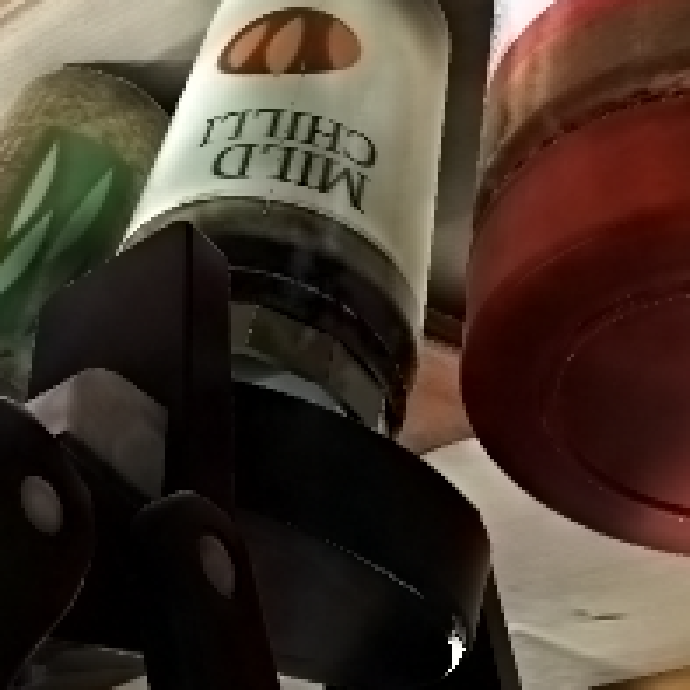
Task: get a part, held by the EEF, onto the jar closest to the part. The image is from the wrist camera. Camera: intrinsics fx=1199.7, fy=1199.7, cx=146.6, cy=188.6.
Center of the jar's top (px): [227, 450]
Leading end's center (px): [268, 494]
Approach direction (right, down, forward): [0.25, -0.62, 0.74]
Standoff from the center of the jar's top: 21.8 mm
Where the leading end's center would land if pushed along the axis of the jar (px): [299, 354]

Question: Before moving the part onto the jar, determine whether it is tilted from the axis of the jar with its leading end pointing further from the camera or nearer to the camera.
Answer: Nearer

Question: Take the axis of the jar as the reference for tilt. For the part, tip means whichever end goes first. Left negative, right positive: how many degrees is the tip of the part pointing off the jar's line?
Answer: 5°

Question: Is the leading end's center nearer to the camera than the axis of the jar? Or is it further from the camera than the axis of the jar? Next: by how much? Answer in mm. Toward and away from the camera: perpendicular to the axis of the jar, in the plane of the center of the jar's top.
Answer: 22.7 mm nearer

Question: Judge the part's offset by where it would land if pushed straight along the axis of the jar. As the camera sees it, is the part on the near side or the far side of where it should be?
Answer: the near side
